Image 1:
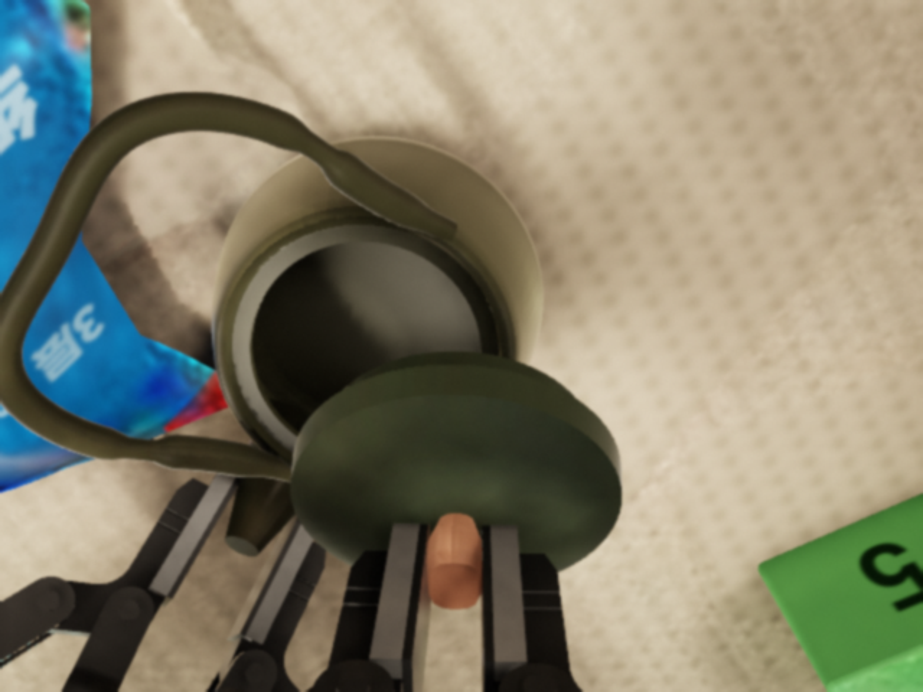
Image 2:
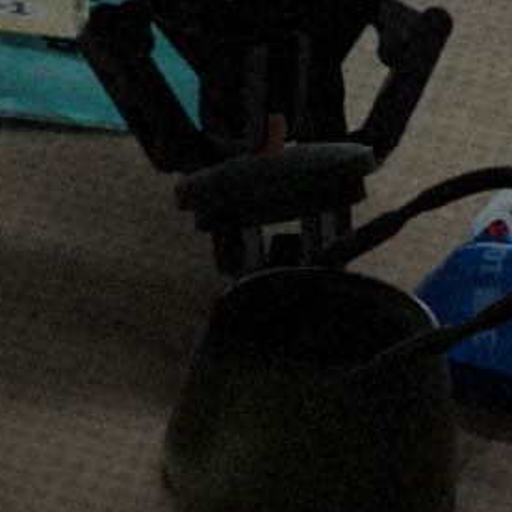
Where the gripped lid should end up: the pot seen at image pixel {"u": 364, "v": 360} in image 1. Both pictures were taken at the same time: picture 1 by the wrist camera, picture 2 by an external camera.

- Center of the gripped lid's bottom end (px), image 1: [457, 445]
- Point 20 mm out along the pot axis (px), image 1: [356, 389]
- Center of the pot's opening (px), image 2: [327, 317]
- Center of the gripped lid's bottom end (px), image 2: [281, 213]
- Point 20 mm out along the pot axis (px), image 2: [333, 263]
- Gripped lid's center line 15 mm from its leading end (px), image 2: [272, 168]
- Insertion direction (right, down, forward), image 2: [-0.12, 0.89, 0.45]
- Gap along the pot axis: 43 mm
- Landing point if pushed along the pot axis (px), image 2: [268, 331]
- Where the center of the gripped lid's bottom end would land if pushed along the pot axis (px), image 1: [457, 373]

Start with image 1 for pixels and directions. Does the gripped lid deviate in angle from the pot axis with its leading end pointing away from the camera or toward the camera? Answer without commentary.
Toward

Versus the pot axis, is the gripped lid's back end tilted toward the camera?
No

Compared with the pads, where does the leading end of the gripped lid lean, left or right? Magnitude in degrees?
0°

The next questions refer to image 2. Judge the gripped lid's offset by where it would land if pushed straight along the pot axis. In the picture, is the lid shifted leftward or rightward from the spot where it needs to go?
It's shifted leftward.

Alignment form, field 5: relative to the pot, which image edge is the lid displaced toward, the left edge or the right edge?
Left edge
